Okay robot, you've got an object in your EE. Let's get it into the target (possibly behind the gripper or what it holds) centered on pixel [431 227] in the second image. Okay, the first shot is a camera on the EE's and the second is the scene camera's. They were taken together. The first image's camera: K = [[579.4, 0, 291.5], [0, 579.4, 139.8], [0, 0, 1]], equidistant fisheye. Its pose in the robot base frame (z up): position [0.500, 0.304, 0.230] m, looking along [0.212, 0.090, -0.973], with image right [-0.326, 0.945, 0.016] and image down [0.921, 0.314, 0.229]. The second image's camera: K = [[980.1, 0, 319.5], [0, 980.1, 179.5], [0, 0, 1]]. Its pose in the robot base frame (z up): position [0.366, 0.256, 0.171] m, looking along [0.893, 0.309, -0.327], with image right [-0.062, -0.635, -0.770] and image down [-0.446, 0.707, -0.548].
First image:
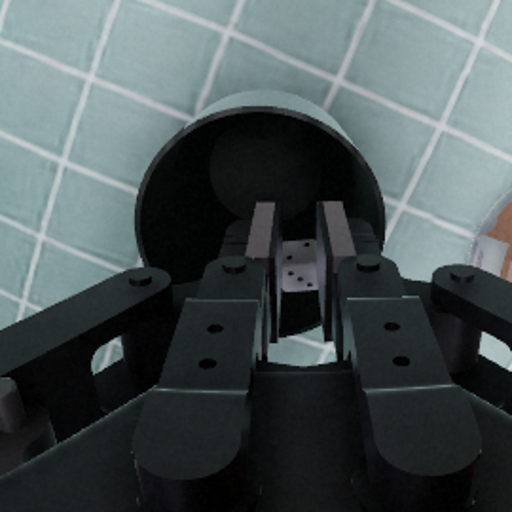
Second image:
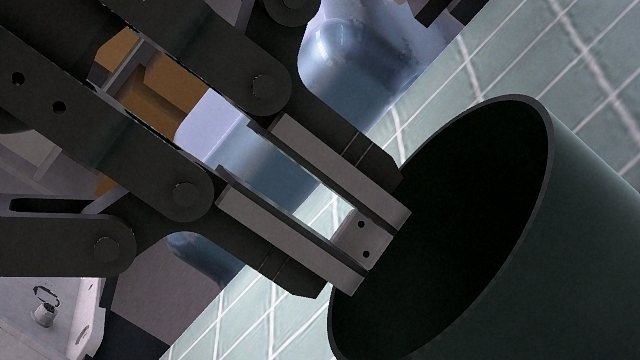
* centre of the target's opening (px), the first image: (259, 231)
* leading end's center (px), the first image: (299, 252)
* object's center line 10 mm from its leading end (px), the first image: (300, 276)
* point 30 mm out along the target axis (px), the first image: (254, 276)
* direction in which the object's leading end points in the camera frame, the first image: [-0.01, -0.51, 0.86]
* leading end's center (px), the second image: (380, 252)
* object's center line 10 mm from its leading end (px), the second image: (346, 228)
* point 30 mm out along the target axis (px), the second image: (333, 156)
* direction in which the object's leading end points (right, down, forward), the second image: [0.81, 0.58, 0.03]
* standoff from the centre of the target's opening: 5 mm
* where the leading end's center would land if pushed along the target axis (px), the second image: (394, 263)
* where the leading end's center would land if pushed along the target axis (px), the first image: (299, 246)

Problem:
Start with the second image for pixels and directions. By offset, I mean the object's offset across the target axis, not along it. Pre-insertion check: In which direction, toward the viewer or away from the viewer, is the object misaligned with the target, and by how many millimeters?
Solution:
Away from the viewer, 5 mm

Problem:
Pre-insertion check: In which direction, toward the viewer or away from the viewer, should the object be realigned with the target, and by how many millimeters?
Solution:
Toward the viewer, 5 mm

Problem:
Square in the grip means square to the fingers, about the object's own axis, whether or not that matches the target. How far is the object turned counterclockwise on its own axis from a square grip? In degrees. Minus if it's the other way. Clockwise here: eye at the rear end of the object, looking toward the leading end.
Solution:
4

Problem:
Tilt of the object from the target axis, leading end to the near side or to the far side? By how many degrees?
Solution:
near side, 17 degrees

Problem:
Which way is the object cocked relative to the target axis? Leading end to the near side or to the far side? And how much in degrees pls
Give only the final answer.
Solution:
near side, 17 degrees
